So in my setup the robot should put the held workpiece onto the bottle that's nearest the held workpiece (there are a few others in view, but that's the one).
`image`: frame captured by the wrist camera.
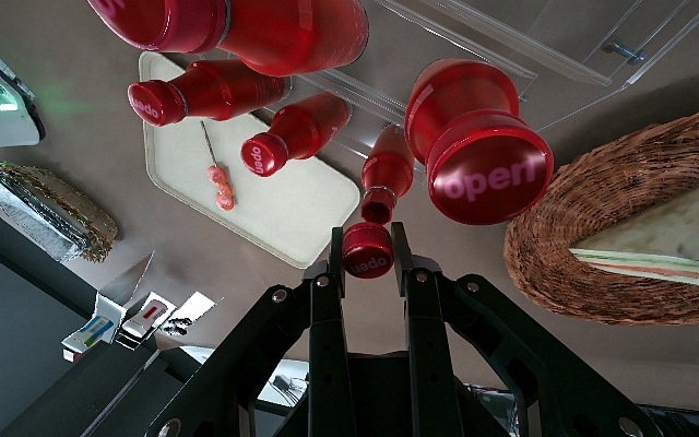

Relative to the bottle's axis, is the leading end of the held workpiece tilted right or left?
left
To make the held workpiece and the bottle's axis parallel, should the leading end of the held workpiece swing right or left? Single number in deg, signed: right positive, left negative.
13
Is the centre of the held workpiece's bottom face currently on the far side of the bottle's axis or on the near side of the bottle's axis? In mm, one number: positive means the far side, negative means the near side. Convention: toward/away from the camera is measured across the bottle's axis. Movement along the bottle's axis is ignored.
-4
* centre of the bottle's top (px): (376, 213)
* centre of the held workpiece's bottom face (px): (366, 241)
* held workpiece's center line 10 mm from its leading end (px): (367, 253)
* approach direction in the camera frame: [0.25, -0.58, 0.78]
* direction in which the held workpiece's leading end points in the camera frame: [0.02, -0.58, 0.82]
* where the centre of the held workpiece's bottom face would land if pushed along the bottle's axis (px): (376, 208)
